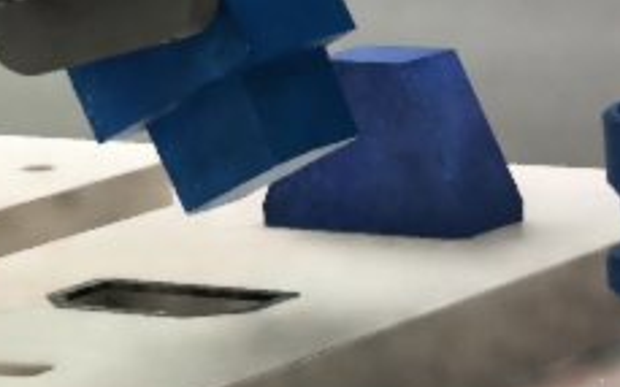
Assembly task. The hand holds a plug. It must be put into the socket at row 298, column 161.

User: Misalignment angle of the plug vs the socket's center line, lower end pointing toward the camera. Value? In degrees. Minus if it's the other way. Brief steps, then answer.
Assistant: If it were straight, the plug would be seen about 80° from end-on
It's seen about 94° from end-on
Its tail end leans 94 - 80 = 14° away from the camera, so its lower end points toward the camera
Final answer: 14
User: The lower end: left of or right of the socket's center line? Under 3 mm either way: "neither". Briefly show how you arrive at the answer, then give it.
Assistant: Lower end at (265, 180), socket at (161, 298)
Gap along the axis ≈ 11.4 mm
Pushed straight in, it lands at (272, 315)
Its miss has a component of 110.0 px right
Scale that way ≈ 11.87 px/mm
Offset = 110.0 / 11.87 = 9.3 mm
Final answer: right
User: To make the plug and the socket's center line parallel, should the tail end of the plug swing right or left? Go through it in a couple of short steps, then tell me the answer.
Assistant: Lower end at (265, 180)
10 mm back along its center line: (217, 70)
If it were straight, that would be at (259, 61)
The difference has a component of 42.1 px left
At about 12.07 px/mm, that's 42.1 / 12.07 = 3.5 mm
Its tail end leans asin(3.5 / 10) = 20° that way, so its lower end points right
Final answer: right
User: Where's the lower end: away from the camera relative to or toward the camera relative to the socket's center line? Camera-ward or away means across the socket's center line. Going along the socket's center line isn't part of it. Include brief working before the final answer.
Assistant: Lower end at (265, 180), socket at (161, 298)
Gap along the axis ≈ 11.4 mm
Pushed straight in, it lands at (272, 315)
Its miss has a component of 21.8 px toward the camera
Scale that way ≈ 2.32 px/mm
Offset = 21.8 / 2.32 = 9.4 mm
Final answer: toward
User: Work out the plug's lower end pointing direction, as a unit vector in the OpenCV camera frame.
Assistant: [0.39, 0.91, -0.13]
